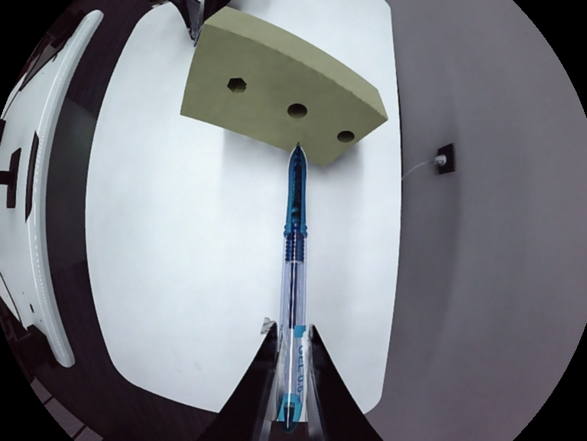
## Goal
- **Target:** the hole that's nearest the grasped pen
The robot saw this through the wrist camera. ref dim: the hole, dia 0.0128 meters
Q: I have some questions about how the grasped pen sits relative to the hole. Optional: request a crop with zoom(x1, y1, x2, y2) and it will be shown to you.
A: zoom(250, 80, 360, 190)
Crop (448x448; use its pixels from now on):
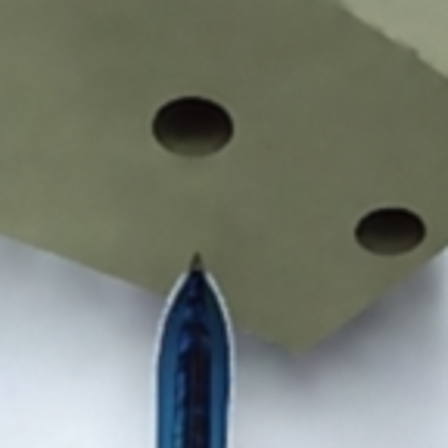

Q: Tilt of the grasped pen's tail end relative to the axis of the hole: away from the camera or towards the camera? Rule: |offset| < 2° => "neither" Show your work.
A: Leading end at [197, 252]
20 mm back along its center line: [194, 363]
If it were straight, that would be at [191, 370]
The difference has a component of 6.4 px towards the camera
At about 4.54 px/mm, that's 6.4 / 4.54 = 1.4 mm
Its tail end leans asin(1.4 / 20) = 4° that way, so its leading end points away from the camera
So: Towards

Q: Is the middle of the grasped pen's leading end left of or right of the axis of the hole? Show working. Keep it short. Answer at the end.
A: Leading end at [197, 252], hole at [192, 128]
Gap along the axis ≈ 27.3 mm
Pushed straight in, it lands at [202, 129]
Its miss has a component of 10.2 px right
Scale that way ≈ 6.39 px/mm
Offset = 10.2 / 6.39 = 1.6 mm
So: Right

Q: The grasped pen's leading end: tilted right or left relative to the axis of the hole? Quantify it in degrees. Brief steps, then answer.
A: Leading end at [197, 252]
20 mm back along its center line: [194, 363]
If it were straight, that would be at [191, 370]
The difference has a component of 1.6 px right
At about 8.02 px/mm, that's 1.6 / 8.02 = 0.2 mm
Its tail end leans asin(0.2 / 20) = 1° that way, so its leading end points left
So: Left, 1°
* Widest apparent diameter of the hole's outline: 82 px
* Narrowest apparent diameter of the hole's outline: 60 px
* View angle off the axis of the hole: 39°
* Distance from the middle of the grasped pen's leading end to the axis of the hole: 1.6 mm
